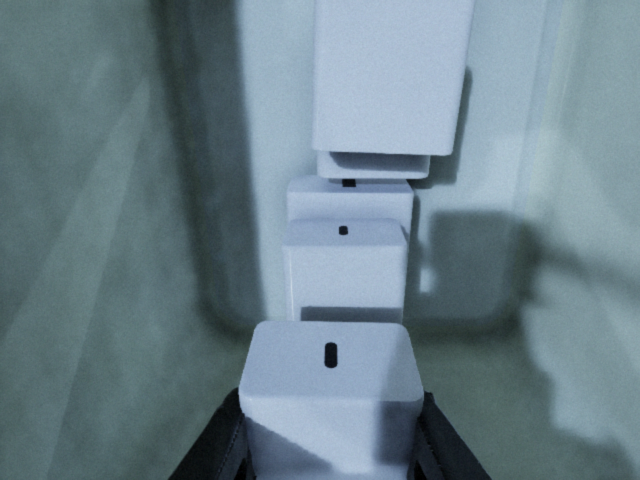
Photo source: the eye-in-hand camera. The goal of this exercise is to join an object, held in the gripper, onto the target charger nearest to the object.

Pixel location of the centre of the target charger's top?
[343, 305]

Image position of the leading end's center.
[329, 379]

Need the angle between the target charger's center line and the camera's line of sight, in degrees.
32°

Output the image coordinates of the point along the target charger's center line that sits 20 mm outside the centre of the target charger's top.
[344, 343]

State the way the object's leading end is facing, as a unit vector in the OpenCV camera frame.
[0.03, -0.44, 0.90]

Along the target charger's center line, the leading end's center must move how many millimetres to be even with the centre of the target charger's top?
24 mm

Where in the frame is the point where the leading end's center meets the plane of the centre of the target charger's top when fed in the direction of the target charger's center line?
[331, 329]

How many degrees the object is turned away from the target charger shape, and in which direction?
2° clockwise

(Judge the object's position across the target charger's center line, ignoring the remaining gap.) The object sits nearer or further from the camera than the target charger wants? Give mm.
Further, 10 mm.

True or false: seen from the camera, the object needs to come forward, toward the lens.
True

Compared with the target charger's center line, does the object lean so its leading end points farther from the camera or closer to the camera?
Closer

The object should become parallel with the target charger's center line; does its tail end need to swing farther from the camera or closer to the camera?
Closer

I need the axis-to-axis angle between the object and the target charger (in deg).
3°
